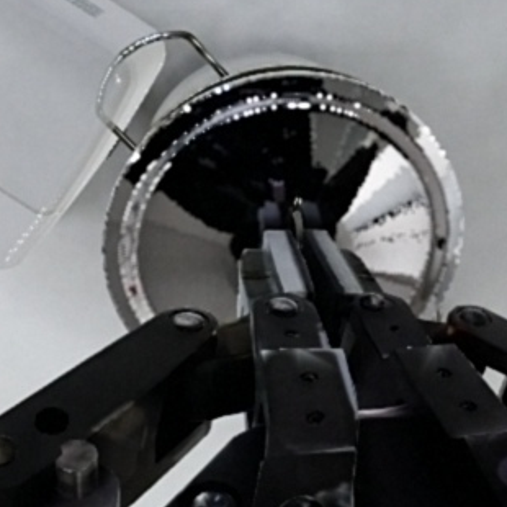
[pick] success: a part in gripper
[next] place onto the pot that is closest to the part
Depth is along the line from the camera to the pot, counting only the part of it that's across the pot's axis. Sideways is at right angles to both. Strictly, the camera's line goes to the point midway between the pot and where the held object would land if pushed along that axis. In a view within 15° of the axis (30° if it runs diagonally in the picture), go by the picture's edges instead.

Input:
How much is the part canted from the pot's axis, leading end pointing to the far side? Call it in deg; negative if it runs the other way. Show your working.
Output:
Leading end at (288, 253)
10 mm back along its center line: (293, 272)
If it were straight, that would be at (293, 269)
The difference has a component of 2.6 px to the far side
At about 3.45 px/mm, that's 2.6 / 3.45 = 0.8 mm
Its tail end leans asin(0.8 / 10) = 5° that way, so its leading end points to the near side
Answer: -5

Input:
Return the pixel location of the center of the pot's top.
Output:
(285, 242)

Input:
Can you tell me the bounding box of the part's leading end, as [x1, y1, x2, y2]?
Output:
[102, 70, 460, 394]

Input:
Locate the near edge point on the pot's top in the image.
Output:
(228, 74)

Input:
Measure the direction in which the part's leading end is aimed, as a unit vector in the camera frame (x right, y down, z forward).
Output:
[0.04, -0.42, 0.91]

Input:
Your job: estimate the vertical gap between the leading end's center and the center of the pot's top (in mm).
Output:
5.8 mm

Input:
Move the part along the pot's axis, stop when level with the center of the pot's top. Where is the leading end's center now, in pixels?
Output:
(285, 244)

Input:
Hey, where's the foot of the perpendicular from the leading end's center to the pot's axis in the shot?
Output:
(288, 251)
